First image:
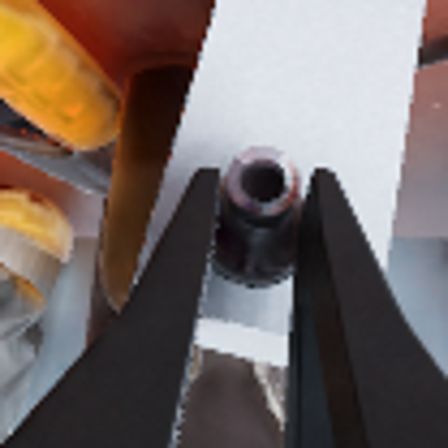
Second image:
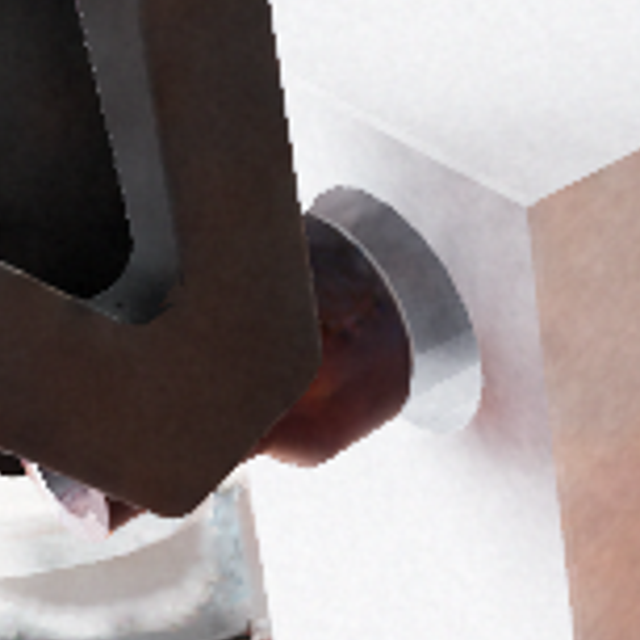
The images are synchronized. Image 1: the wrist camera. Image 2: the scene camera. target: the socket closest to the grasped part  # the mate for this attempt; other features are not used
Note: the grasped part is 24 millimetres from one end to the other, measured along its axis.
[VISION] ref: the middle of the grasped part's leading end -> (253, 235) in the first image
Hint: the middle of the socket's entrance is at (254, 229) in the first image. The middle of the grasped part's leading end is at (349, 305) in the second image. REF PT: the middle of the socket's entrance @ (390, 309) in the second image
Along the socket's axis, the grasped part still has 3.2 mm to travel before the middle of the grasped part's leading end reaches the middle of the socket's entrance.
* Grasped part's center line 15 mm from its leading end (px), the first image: (261, 203)
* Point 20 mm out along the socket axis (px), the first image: (264, 191)
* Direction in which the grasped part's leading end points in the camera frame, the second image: [0.80, -0.41, 0.44]
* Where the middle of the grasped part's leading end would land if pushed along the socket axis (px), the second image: (386, 286)
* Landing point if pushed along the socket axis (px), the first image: (252, 240)
